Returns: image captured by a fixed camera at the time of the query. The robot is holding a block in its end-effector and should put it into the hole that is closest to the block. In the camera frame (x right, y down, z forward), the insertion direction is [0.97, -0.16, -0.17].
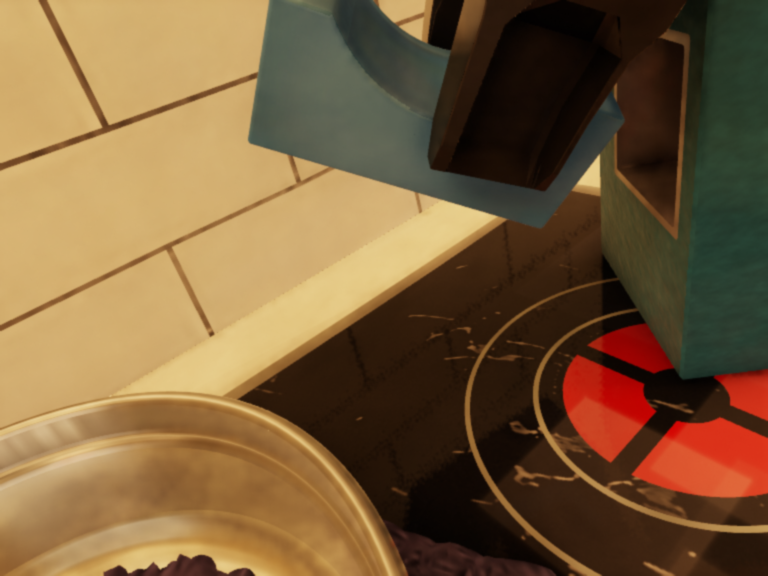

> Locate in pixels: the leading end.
(566, 137)
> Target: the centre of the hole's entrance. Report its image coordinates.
(643, 120)
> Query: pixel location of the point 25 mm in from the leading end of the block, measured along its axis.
(456, 100)
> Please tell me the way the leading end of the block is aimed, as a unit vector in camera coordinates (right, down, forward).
[0.95, 0.24, 0.21]
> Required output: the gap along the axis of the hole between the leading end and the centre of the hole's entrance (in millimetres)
15.3
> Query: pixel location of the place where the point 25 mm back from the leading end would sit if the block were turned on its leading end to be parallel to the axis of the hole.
(447, 162)
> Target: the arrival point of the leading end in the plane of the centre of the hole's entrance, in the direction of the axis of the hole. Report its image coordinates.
(643, 122)
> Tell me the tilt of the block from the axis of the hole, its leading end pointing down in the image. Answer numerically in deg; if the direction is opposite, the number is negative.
+27
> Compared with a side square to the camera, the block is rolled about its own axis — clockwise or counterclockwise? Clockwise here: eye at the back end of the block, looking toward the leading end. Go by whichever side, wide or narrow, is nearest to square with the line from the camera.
clockwise
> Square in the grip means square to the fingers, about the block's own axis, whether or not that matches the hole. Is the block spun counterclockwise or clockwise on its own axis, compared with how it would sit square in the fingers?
clockwise
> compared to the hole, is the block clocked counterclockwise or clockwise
clockwise
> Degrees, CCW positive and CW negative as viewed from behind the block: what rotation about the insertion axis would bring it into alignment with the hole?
18°
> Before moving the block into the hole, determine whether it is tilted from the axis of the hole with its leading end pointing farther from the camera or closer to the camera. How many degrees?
18° farther
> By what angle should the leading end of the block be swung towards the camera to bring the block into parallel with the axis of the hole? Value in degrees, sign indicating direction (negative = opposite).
+18
